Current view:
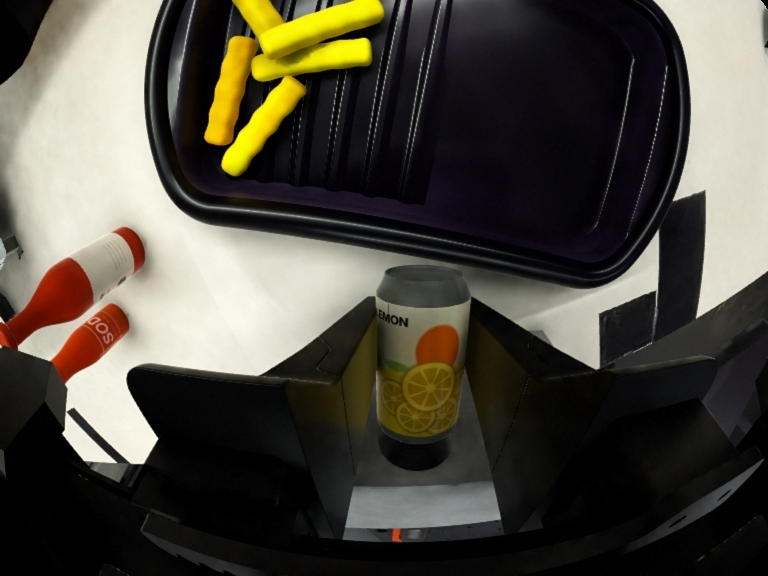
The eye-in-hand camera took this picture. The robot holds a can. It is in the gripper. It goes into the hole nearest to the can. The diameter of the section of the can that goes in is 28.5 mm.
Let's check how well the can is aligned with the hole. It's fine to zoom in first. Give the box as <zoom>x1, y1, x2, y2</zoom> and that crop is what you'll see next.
<zoom>280, 240, 570, 530</zoom>
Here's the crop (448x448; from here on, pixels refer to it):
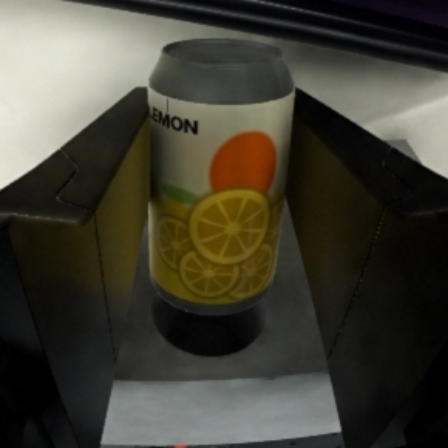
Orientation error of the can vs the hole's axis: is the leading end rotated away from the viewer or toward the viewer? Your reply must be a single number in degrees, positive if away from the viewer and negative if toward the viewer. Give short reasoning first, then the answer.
If it were straight, the can would be seen about 40° from end-on
It's seen about 52° from end-on
Its tail end leans 52 - 40 = 12° away from the viewer, so its leading end points toward the viewer
Answer: -12
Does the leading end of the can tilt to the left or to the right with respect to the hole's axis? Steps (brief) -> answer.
Leading end at (211, 277)
50 mm back along its center line: (221, 63)
If it were straight, that would be at (230, 85)
The difference has a component of 10.8 px to the left
At about 5.53 px/mm, that's 10.8 / 5.53 = 2.0 mm
Its tail end leans asin(2.0 / 50) = 2° that way, so its leading end points to the right
Answer: right
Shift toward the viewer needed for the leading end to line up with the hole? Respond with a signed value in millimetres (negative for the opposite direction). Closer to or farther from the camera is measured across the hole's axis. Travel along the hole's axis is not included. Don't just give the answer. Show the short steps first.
Leading end at (211, 277), hole at (209, 308)
Gap along the axis ≈ 14.5 mm
Pushed straight in, it lands at (207, 313)
Its miss has a component of 5.8 px toward the viewer
Scale that way ≈ 3.14 px/mm
Offset = 5.8 / 3.14 = 1.8 mm
Answer: -1.8
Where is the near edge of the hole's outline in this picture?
(203, 356)
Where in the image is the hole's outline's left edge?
(151, 301)
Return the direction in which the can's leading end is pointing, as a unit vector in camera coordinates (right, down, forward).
[0.00, 0.97, 0.25]
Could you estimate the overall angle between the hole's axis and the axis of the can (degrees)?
13°
